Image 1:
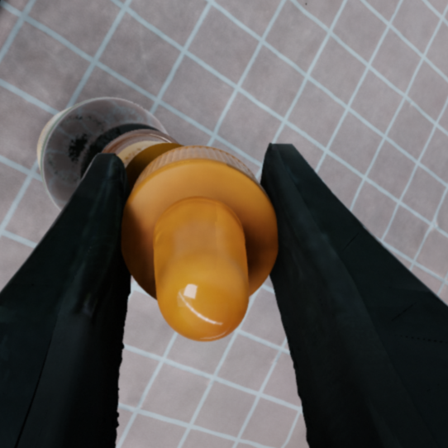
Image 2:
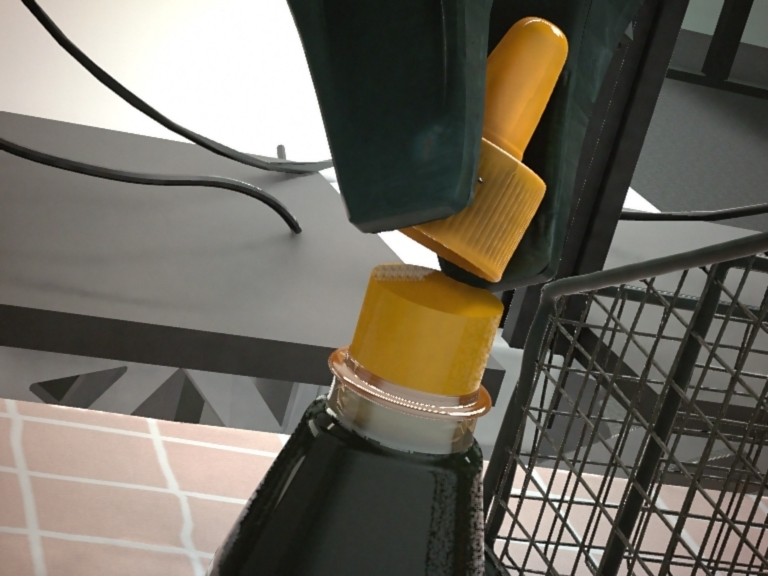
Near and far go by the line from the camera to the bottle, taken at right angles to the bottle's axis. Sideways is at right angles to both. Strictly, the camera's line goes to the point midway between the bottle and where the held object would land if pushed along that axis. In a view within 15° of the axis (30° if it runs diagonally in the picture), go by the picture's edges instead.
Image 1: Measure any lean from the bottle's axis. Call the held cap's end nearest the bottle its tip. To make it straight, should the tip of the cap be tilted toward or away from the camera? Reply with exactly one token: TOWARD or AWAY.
TOWARD
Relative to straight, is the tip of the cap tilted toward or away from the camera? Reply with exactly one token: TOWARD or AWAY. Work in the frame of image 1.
AWAY
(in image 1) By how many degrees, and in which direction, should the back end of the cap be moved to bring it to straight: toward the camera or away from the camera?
21°, away from the camera
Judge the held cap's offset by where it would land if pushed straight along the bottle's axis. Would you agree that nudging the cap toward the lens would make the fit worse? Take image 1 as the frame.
No
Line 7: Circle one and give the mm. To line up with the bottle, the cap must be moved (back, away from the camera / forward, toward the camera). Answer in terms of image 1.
Forward, toward the camera, 5.2 mm
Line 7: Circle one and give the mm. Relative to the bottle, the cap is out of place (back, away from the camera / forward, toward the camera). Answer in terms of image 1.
Back, away from the camera, 5.2 mm
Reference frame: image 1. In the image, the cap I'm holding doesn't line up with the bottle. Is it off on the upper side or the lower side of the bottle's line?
lower
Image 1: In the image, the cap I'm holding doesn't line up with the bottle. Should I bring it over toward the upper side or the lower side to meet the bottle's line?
upper
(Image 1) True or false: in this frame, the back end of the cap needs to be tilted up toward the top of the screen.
True
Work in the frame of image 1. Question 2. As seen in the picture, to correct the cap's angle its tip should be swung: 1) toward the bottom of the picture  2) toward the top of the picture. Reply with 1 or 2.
1
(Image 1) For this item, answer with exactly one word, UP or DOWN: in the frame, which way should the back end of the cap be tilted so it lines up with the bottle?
UP
